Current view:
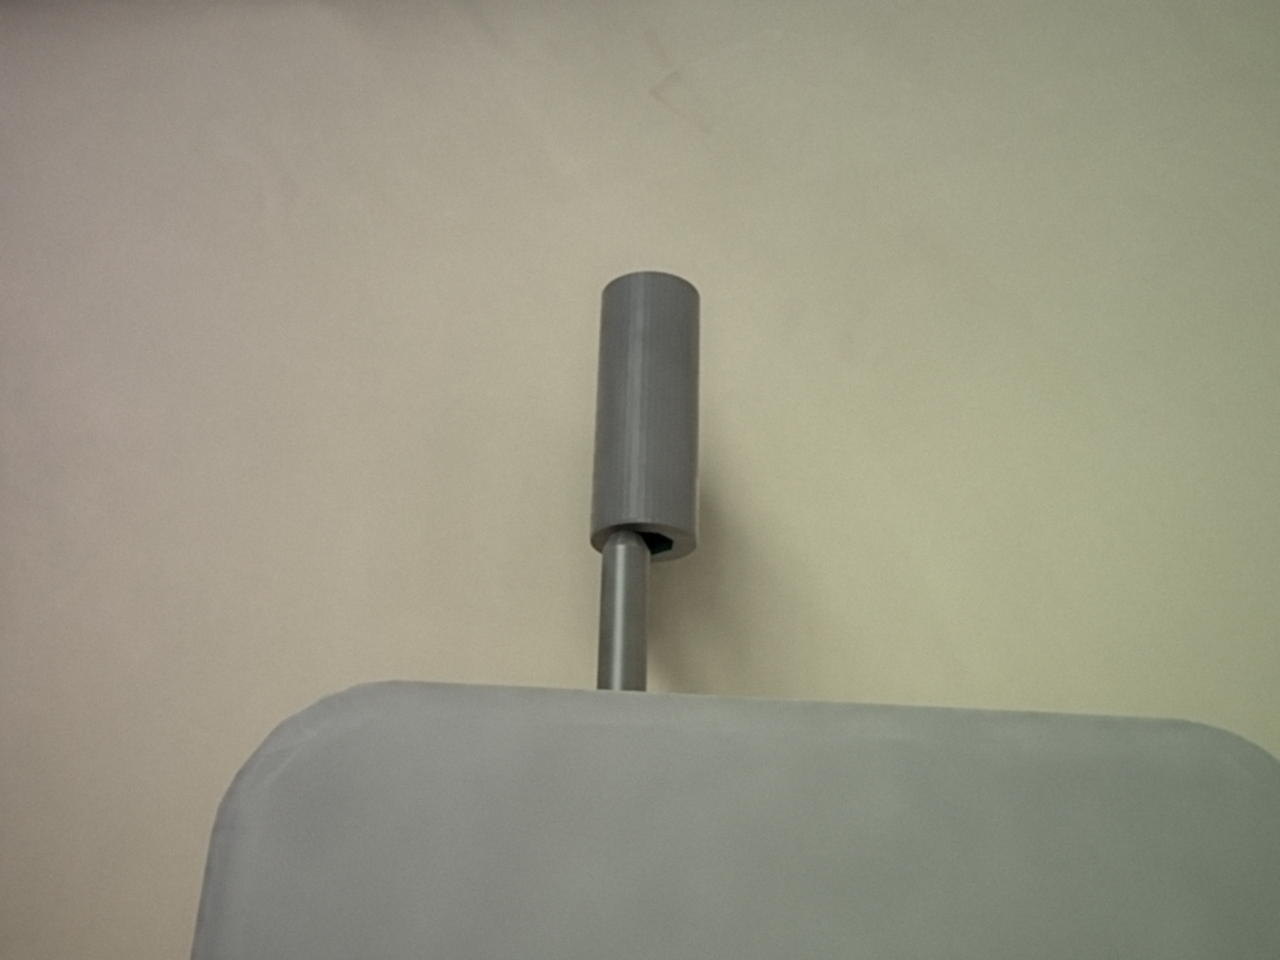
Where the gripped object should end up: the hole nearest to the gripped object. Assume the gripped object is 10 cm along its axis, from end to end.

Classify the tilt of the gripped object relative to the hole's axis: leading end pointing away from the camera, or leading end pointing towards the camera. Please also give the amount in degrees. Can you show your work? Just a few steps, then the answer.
If it were straight, the gripped object would be seen about 67° from end-on
It's seen about 67° from end-on
Its back end leans 67 - 67 = 0°
Answer: 0 degrees
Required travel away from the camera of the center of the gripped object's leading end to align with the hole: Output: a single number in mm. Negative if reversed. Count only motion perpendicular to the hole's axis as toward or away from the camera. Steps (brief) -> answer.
Leading end at [626, 535], hole at [643, 543]
Gap along the axis ≈ 0.3 mm
Pushed straight in, it lands at [626, 533]
Its miss has a component of 9.5 px towards the camera
Scale that way ≈ 2.52 px/mm
Offset = 9.5 / 2.52 = 3.8 mm
Answer: +3.8
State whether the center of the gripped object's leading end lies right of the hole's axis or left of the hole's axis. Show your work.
Leading end at [626, 535], hole at [643, 543]
Gap along the axis ≈ 0.3 mm
Pushed straight in, it lands at [626, 533]
Its miss has a component of 17.5 px left
Scale that way ≈ 6.59 px/mm
Offset = 17.5 / 6.59 = 2.7 mm
Answer: left
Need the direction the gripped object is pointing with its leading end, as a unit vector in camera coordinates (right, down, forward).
[0.03, -0.90, 0.43]
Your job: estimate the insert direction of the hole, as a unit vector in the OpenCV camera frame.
[0.03, -0.90, 0.43]
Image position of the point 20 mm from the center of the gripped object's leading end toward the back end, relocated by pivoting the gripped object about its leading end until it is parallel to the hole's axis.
[621, 664]
